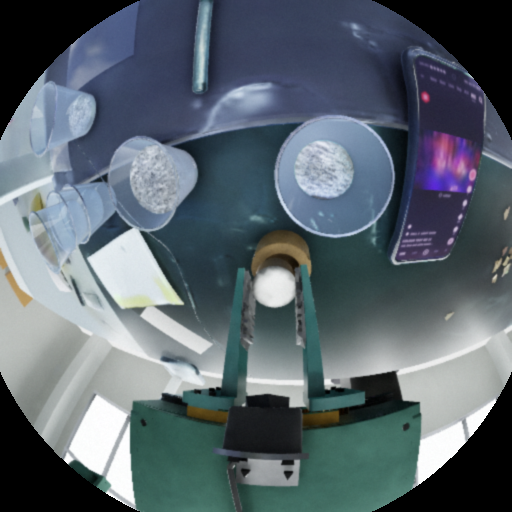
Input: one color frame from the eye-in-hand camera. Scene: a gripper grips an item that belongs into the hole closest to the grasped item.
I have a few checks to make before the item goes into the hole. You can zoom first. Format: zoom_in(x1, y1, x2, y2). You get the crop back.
zoom_in(220, 220, 320, 320)
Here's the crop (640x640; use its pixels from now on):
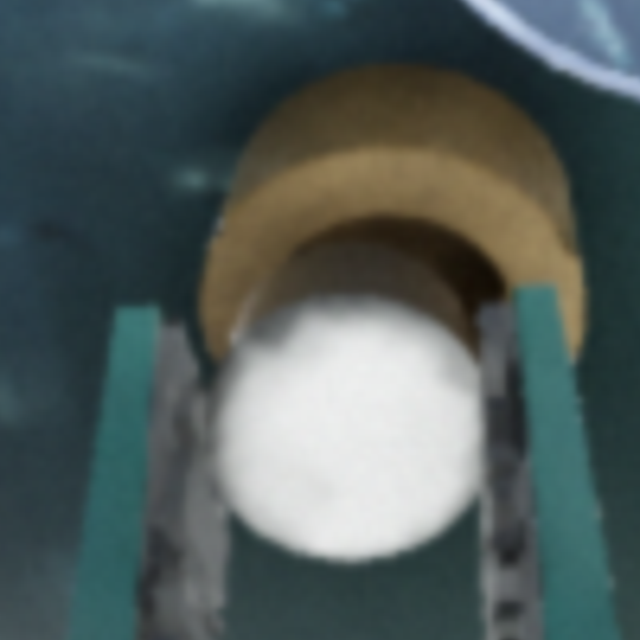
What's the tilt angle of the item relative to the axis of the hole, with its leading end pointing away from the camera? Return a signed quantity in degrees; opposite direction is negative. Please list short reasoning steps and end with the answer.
If it were straight, the item would be seen about 36° from end-on
It's seen about 24° from end-on
Its back end leans 36 - 24 = 12° towards the camera, so its leading end points away from the camera
=> 12
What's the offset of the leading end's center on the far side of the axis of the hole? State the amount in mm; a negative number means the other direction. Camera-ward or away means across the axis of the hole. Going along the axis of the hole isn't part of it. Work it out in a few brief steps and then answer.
Leading end at (352, 352), hole at (390, 322)
Gap along the axis ≈ 4.5 mm
Pushed straight in, it lands at (355, 330)
Its miss has a component of 12.0 px away from the camera
Scale that way ≈ 6.85 px/mm
Offset = 12.0 / 6.85 = 1.8 mm
=> 1.8
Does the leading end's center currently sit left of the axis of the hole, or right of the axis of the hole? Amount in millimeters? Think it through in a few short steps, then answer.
Leading end at (352, 352), hole at (390, 322)
Gap along the axis ≈ 4.5 mm
Pushed straight in, it lands at (355, 330)
Its miss has a component of 33.9 px left
Scale that way ≈ 8.34 px/mm
Offset = 33.9 / 8.34 = 4.1 mm
=> 4.1 mm left
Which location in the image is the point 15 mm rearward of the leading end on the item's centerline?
(349, 409)
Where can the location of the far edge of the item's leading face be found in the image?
(341, 456)
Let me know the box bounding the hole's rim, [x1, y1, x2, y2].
[268, 214, 513, 418]
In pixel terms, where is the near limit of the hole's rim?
(403, 214)
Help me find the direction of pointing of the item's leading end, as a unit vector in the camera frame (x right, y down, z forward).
[0.12, -0.31, 0.94]
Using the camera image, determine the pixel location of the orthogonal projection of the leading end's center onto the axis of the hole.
(388, 343)
